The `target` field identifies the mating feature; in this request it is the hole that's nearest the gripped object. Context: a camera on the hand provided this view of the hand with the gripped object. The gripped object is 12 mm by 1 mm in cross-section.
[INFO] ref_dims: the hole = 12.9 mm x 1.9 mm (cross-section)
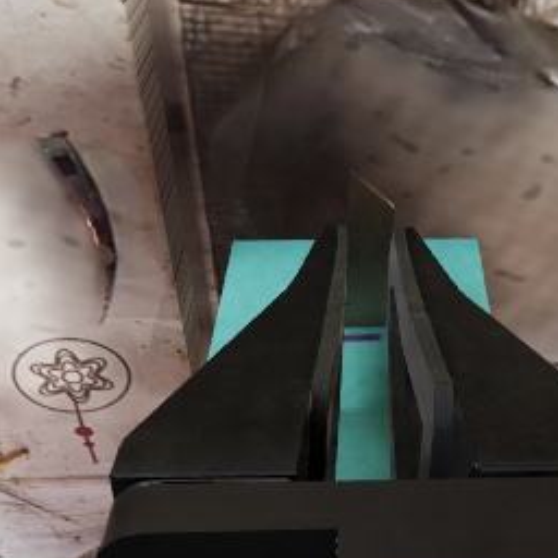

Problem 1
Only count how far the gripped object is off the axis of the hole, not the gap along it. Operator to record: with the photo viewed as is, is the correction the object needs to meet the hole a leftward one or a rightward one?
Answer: Leftward

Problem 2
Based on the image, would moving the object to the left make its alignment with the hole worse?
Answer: No

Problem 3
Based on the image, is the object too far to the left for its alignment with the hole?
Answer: No

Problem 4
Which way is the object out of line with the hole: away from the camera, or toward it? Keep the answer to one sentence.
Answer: It is out of line away from the camera.

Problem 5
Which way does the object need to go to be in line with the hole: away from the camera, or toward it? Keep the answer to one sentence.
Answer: It needs to go toward the camera.

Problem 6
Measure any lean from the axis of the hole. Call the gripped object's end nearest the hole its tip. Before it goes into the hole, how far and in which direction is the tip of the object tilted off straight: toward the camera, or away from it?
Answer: 11° away from the camera
